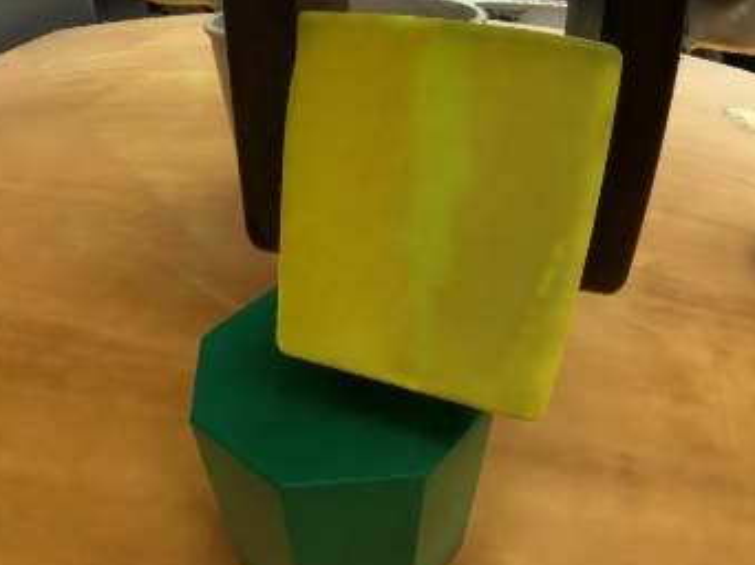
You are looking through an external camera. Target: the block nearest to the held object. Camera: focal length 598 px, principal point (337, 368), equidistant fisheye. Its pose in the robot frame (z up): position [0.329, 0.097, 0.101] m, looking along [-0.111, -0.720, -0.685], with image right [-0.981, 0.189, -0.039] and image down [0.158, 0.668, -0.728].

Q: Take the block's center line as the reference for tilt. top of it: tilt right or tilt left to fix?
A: left
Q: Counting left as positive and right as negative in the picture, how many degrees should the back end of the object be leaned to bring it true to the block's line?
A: 5°
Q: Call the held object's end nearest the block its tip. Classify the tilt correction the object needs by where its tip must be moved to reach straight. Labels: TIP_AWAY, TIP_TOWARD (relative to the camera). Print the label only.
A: TIP_AWAY
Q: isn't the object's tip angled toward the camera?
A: yes
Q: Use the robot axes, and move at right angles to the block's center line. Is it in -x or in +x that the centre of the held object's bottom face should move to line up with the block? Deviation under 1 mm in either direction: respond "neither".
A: +x
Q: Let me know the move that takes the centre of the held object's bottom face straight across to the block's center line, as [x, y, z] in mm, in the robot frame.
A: [8.9, -3.3, 0.0]
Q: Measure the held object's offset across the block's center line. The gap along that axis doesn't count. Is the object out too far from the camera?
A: No
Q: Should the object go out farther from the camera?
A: Yes
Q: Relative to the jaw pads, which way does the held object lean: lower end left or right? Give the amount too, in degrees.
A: Left, 2°
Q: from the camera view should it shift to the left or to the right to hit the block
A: to the left
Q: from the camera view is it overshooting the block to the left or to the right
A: to the right
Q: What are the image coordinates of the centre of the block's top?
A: (339, 362)
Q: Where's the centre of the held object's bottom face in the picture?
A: (417, 329)
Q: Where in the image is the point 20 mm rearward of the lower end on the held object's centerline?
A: (439, 160)
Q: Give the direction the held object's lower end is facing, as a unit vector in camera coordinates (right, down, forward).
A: [-0.07, 0.86, 0.50]
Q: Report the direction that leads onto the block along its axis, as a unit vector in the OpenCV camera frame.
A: [0.04, 0.73, 0.68]
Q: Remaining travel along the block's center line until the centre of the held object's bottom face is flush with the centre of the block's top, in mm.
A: 6 mm
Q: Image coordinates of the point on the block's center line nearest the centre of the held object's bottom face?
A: (337, 323)
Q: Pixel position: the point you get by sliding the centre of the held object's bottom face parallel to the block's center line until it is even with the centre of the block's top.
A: (415, 368)
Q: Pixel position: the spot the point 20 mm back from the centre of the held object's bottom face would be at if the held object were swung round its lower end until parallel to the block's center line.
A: (425, 173)
